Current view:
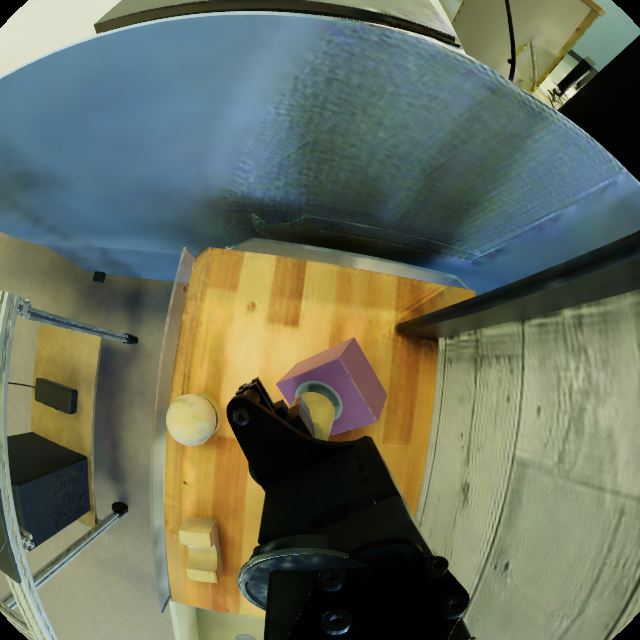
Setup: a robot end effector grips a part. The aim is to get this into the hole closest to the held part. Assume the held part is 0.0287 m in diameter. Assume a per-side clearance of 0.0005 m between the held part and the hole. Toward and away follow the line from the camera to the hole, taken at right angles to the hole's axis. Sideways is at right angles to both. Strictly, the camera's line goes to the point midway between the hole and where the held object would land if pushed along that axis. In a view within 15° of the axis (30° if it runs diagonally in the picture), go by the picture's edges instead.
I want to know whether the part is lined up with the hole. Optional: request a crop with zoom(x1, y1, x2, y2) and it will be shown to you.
zoom(270, 360, 370, 460)
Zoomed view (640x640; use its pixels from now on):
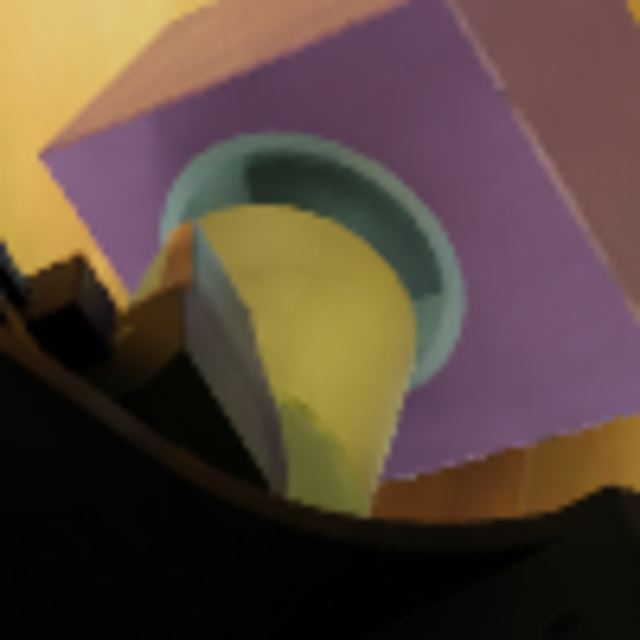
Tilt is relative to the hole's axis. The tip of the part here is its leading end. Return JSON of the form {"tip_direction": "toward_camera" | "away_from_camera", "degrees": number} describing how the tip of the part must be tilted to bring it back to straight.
{"tip_direction": "toward_camera", "degrees": 9}
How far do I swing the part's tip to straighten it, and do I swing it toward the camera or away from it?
9°, toward the camera
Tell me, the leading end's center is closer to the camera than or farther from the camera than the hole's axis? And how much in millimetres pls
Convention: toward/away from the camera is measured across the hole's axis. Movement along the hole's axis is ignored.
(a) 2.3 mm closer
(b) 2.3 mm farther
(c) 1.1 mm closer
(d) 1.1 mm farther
b
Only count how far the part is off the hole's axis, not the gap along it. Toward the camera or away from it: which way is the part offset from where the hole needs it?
Away
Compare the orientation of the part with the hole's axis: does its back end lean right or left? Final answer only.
Right
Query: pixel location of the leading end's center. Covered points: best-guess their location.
(277, 327)
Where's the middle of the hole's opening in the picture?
(308, 273)
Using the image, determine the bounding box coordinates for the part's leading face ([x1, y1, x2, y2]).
[142, 204, 416, 441]
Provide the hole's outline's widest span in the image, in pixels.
285 px
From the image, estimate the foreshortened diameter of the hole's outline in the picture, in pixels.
214 px
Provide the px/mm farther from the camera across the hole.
7.2
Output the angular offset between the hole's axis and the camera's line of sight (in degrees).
41°
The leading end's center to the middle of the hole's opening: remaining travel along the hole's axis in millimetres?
7.1 mm
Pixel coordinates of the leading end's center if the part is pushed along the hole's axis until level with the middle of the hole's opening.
(303, 289)
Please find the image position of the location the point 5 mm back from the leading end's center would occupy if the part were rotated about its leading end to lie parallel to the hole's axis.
(258, 355)
